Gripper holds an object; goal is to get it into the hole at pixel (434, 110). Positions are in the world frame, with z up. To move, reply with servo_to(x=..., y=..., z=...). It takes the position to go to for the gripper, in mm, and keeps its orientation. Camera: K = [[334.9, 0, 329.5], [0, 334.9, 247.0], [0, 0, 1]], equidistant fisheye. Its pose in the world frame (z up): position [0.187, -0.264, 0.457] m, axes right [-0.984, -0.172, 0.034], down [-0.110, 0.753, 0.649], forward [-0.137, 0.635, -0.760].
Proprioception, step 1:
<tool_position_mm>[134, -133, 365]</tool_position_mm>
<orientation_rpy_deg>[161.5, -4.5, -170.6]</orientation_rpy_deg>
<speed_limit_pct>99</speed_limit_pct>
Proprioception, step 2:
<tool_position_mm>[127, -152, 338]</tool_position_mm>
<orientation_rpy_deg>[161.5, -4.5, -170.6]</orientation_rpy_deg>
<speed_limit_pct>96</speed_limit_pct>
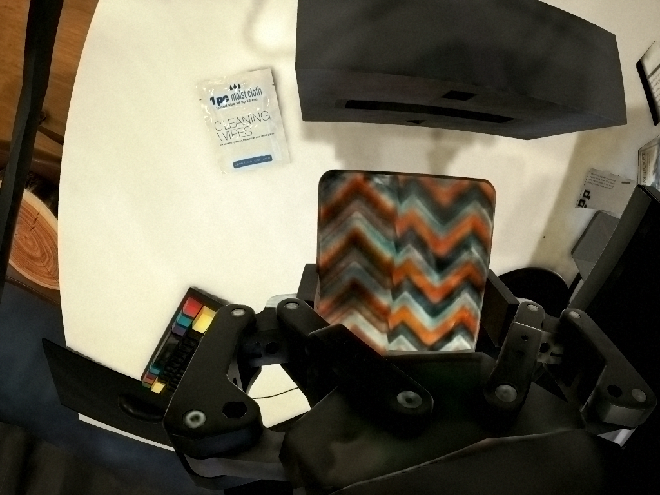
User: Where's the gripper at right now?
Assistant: [127, -152, 338]
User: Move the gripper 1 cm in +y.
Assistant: servo_to(x=127, y=-142, z=338)
